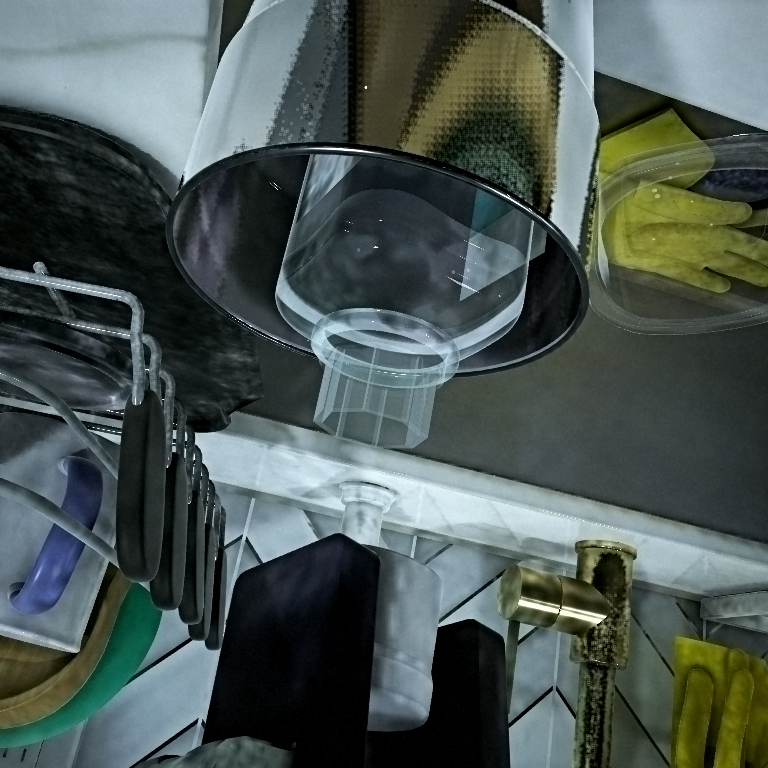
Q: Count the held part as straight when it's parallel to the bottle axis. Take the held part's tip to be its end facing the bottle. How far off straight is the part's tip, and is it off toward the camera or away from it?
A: 12.0°, away from the camera
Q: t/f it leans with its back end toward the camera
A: true
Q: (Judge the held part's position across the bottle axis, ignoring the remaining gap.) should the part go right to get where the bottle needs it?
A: no
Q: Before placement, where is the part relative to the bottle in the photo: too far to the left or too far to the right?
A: It's too far to the right.
